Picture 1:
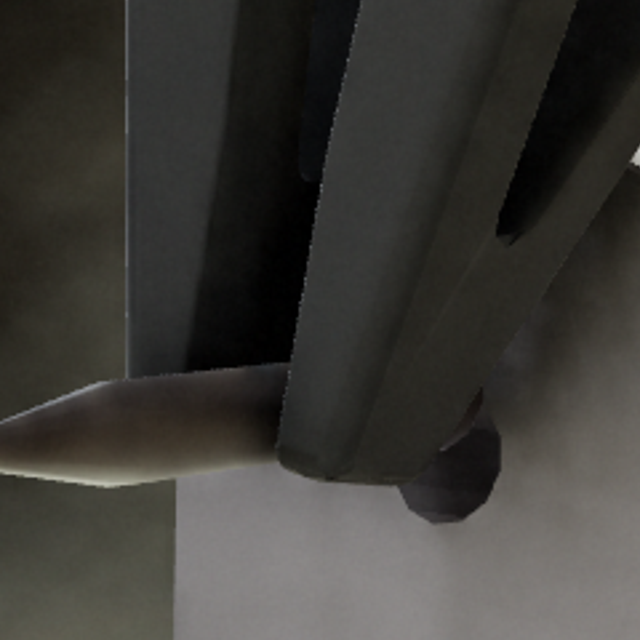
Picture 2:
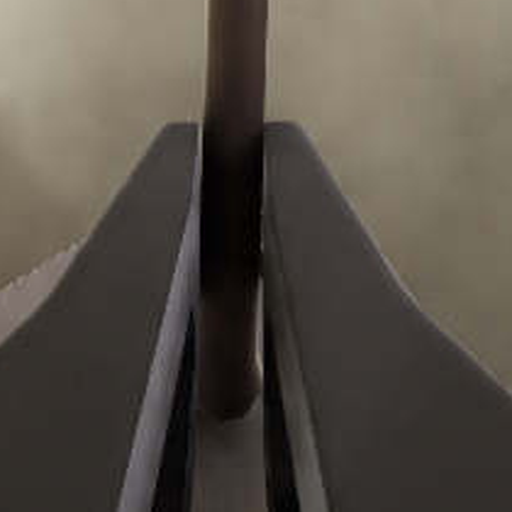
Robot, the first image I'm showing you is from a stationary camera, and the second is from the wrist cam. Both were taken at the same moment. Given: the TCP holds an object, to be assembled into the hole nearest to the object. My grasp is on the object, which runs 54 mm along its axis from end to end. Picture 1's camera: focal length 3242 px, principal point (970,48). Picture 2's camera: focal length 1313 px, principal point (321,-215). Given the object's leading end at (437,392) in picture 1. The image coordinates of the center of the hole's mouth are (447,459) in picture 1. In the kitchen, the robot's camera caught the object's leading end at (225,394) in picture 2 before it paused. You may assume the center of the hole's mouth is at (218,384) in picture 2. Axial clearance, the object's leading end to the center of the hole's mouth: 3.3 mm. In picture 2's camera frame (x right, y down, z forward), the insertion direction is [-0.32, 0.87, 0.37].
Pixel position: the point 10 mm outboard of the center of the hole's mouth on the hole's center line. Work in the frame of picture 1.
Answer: (347,443)
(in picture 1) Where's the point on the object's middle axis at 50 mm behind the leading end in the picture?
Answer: (21,443)
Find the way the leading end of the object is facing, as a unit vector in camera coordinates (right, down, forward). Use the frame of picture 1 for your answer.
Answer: [0.22, 0.06, 0.97]
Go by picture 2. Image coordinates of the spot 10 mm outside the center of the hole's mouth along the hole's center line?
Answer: (249,309)
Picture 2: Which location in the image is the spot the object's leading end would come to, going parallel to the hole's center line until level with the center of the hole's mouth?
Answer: (215,419)
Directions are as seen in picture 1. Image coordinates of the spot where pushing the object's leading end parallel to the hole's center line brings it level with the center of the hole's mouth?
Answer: (469,398)
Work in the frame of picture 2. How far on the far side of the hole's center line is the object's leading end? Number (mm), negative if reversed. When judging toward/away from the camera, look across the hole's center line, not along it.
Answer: -4
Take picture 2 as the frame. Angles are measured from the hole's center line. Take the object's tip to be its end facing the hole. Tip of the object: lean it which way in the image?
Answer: Left
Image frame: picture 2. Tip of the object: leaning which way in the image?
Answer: Right
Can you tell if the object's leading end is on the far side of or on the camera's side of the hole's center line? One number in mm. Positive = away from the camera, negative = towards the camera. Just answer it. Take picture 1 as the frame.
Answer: -1
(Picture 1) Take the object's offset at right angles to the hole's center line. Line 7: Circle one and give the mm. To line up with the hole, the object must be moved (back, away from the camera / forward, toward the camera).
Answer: Back, away from the camera, 1 mm
